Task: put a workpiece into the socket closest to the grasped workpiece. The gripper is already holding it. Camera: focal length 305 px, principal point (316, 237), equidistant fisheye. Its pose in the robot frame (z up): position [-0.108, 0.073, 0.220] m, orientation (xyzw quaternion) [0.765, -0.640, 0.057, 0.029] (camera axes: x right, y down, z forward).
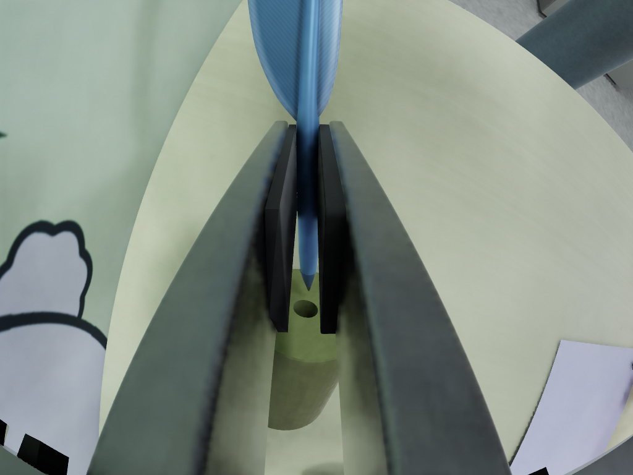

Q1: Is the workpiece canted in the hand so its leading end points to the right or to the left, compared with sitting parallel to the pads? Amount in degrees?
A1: Right, 1°

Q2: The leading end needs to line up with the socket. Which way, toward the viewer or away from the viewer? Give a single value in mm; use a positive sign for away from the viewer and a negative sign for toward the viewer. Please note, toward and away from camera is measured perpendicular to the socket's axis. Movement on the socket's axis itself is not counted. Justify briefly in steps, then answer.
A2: Leading end at (308, 290), socket at (305, 308)
Gap along the axis ≈ 4.6 mm
Pushed straight in, it lands at (306, 299)
Its miss has a component of 9.2 px away from the viewer
Scale that way ≈ 1.88 px/mm
Offset = 9.2 / 1.88 = 4.9 mm
Final answer: -4.9

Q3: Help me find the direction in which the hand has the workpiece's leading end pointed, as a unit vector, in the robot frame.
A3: [-0.84, -0.22, -0.49]

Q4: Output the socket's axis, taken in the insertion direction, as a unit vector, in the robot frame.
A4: [-0.82, 0.00, -0.57]

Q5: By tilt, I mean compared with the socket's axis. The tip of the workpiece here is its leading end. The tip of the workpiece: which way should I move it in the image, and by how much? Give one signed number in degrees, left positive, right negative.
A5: 13°

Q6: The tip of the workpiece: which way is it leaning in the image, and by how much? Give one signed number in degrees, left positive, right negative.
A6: -13°

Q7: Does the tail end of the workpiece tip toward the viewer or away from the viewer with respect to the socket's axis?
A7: Away

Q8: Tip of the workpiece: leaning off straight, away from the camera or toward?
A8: Toward

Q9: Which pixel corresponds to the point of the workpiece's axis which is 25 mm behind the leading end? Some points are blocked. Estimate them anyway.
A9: (307, 229)

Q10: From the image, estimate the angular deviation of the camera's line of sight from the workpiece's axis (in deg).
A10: 52°

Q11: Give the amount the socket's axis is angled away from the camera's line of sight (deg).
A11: 45°

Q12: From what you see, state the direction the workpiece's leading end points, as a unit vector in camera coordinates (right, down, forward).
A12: [0.01, 0.88, 0.47]
